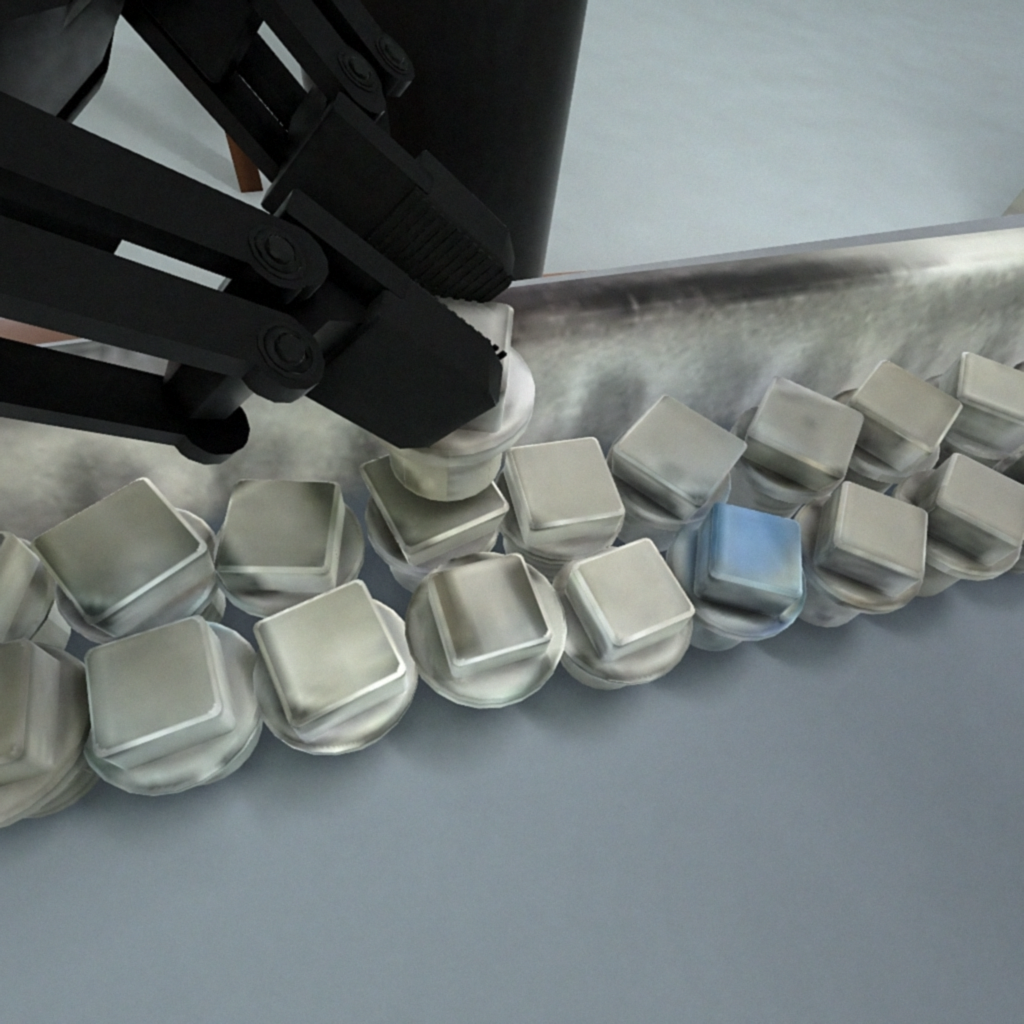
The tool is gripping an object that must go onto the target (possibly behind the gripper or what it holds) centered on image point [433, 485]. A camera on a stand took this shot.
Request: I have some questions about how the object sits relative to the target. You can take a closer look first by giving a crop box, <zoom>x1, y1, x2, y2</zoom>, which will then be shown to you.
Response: <zoom>280, 330, 600, 650</zoom>
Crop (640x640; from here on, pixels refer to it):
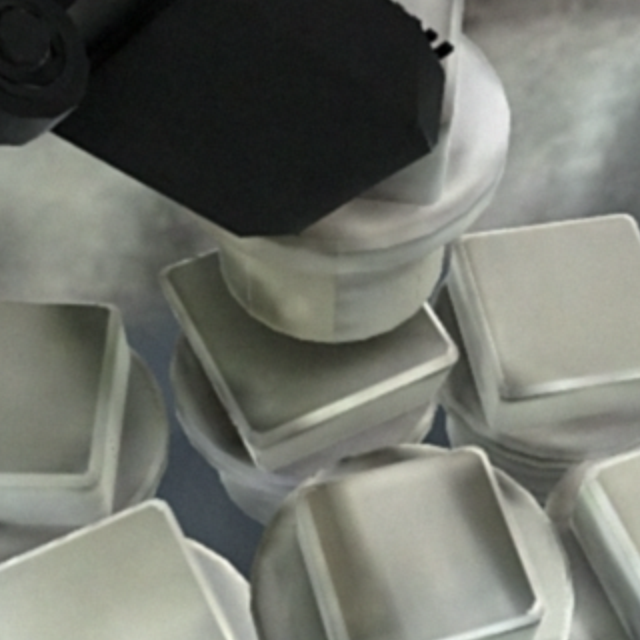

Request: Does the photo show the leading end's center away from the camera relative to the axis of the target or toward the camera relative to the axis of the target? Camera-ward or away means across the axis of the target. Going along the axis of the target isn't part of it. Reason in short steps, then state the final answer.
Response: Leading end at (331, 255), target at (307, 310)
Gap along the axis ≈ 5.0 mm
Pushed straight on, it lands at (330, 288)
Its miss has a component of 22.0 px away from the camera
Scale that way ≈ 9.04 px/mm
Offset = 22.0 / 9.04 = 2.4 mm
So: away

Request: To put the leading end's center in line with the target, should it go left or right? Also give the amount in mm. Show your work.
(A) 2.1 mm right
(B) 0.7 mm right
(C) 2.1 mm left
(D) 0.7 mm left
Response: Leading end at (331, 255), target at (307, 310)
Gap along the axis ≈ 5.0 mm
Pushed straight on, it lands at (330, 288)
Its miss has a component of 23.0 px right
Scale that way ≈ 11.07 px/mm
Offset = 23.0 / 11.07 = 2.1 mm
So: C
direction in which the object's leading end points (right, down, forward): [-0.10, 0.53, 0.84]
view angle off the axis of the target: 34 degrees
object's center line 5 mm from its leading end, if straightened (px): (332, 220)
